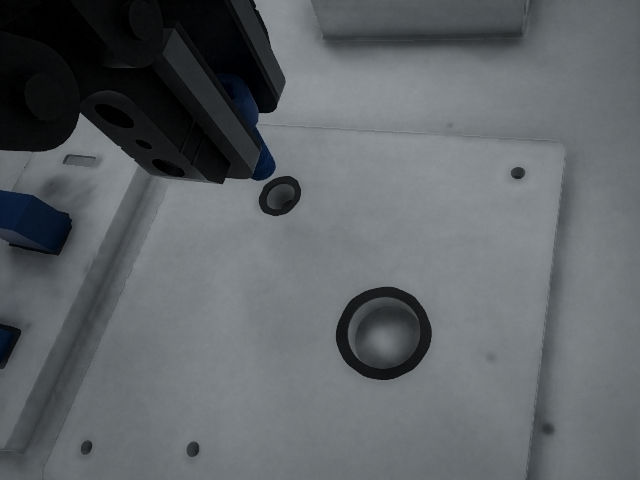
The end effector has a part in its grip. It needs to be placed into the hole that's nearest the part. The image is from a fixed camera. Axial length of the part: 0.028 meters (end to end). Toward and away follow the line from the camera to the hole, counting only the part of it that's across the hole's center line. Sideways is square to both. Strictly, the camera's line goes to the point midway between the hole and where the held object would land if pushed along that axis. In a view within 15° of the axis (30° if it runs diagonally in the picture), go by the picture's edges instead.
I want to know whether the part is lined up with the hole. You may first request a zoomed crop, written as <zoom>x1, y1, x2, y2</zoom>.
<zoom>220, 150, 320, 250</zoom>
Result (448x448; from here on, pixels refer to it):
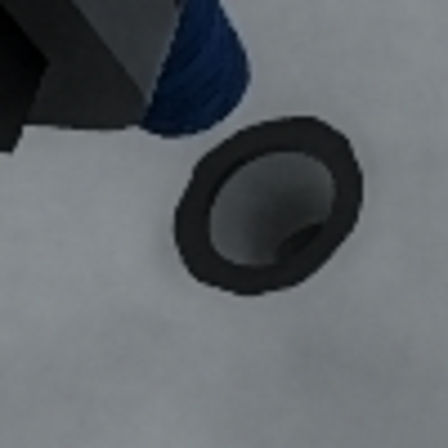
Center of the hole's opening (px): (268,204)
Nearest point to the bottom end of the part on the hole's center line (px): (181,85)
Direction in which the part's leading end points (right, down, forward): [0.20, 0.40, 0.90]

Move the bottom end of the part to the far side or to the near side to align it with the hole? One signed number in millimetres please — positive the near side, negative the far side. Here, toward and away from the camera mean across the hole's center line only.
0
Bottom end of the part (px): (181,80)
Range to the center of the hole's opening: 13.9 cm
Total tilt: 6°
